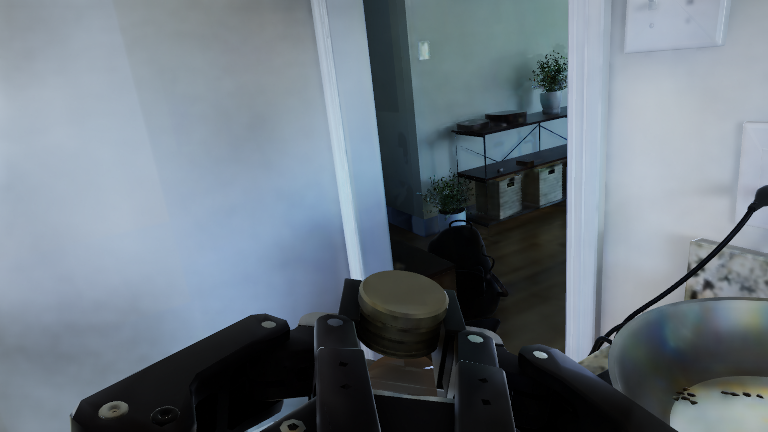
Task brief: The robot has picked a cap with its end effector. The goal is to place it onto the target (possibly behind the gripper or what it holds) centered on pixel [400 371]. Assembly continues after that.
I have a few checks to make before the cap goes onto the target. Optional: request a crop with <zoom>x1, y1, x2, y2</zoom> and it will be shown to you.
<zoom>290, 242, 480, 432</zoom>
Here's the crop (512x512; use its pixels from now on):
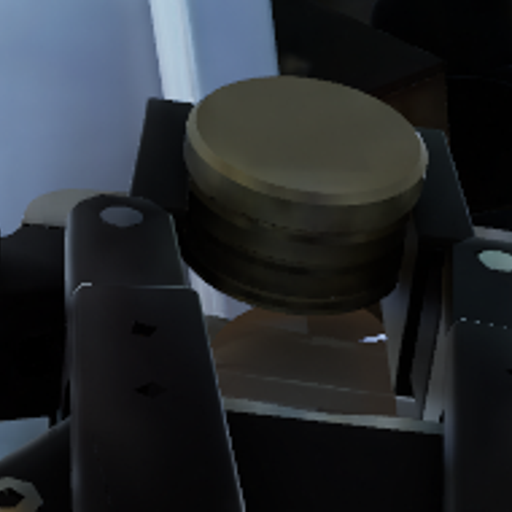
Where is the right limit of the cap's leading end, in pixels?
(405, 251)
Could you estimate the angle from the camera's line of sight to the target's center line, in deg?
54
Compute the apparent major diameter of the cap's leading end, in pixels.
235
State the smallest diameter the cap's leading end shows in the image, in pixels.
134
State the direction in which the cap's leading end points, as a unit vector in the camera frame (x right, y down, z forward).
[-0.13, 0.93, 0.35]
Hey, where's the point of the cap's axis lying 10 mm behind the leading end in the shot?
(300, 176)
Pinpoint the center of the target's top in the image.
(298, 350)
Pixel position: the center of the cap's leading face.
(290, 241)
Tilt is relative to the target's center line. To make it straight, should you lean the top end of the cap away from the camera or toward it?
away
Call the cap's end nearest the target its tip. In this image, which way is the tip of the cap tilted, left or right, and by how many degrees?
Left, 13 degrees
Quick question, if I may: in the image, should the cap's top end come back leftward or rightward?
It should come back 13° leftward.
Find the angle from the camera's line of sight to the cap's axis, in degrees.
56
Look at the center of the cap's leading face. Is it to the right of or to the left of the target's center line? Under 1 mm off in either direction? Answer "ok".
ok
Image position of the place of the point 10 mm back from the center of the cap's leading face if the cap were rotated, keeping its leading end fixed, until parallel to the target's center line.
(282, 174)
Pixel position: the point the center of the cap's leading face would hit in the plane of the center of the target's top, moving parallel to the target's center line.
(302, 347)
